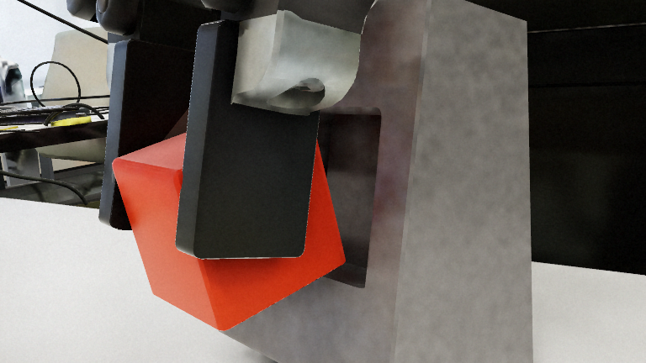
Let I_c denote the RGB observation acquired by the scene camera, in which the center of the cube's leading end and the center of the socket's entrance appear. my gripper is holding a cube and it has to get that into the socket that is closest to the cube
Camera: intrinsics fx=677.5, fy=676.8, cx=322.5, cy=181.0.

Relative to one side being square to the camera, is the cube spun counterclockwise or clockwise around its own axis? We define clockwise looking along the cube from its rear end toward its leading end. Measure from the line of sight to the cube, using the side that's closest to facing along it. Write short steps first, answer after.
Across its leading end, its midline runs from (270, 116) to (303, 249)
Square to the camera, that would run from (258, 119) to (316, 249)
So it's rolled about 19° clockwise
Final answer: Clockwise

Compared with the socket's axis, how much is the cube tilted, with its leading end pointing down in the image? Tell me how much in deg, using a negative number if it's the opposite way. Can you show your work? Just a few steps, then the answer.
Leading end at (287, 184)
20 mm back along its center line: (204, 221)
If it were straight, that would be at (200, 179)
The difference has a component of 42.0 px down in the image
At about 5.32 px/mm, that's 42.0 / 5.32 = 7.9 mm
Its rear end leans asin(7.9 / 20) = 23° that way, so its leading end points up in the image
Final answer: -23

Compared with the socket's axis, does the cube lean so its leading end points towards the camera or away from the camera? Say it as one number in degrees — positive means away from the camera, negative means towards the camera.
-2

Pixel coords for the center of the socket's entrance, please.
(315, 189)

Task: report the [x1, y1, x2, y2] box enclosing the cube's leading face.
[231, 114, 349, 262]

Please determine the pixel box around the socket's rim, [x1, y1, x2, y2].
[260, 105, 383, 290]

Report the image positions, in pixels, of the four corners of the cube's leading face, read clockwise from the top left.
(231, 114), (315, 117), (349, 262), (264, 237)

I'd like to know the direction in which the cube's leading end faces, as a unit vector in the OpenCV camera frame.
[0.76, -0.35, 0.55]

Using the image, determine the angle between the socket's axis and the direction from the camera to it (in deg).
51

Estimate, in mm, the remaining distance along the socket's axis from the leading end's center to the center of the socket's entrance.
7.2 mm

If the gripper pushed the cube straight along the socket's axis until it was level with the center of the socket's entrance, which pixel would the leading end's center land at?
(314, 186)

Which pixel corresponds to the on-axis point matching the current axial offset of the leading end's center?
(288, 187)
